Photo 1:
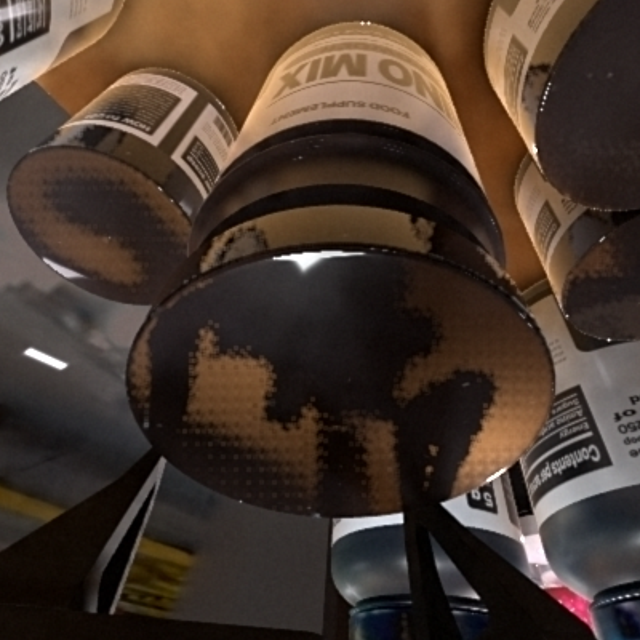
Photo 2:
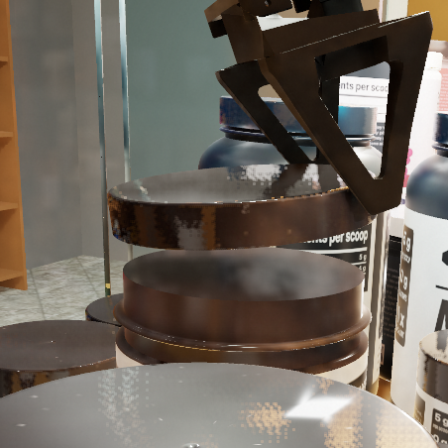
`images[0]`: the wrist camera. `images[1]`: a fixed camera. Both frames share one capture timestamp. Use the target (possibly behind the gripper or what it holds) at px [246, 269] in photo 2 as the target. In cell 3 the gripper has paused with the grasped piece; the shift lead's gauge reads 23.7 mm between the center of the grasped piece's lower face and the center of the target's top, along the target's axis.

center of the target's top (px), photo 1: [340, 329]
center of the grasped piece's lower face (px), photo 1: [337, 381]
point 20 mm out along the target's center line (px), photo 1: [337, 372]
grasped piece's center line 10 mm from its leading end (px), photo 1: [337, 404]
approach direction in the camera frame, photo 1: [0.07, -0.75, 0.66]
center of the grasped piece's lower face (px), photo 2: [247, 220]
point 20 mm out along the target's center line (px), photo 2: [247, 228]
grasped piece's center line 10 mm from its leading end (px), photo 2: [245, 199]
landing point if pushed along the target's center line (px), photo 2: [247, 269]
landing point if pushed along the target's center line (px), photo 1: [340, 330]

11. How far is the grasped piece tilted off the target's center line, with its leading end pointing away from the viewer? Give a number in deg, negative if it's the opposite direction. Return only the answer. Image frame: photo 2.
1

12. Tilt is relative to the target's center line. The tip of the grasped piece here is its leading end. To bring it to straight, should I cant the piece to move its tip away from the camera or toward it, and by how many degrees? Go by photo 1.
Tip toward the camera, 6°

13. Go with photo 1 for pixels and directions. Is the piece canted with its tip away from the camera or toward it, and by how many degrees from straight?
Tip away from the camera, 6°

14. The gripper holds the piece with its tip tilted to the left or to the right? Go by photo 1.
The tip is tilted to the left.

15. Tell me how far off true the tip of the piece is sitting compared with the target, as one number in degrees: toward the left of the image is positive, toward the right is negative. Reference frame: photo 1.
2°
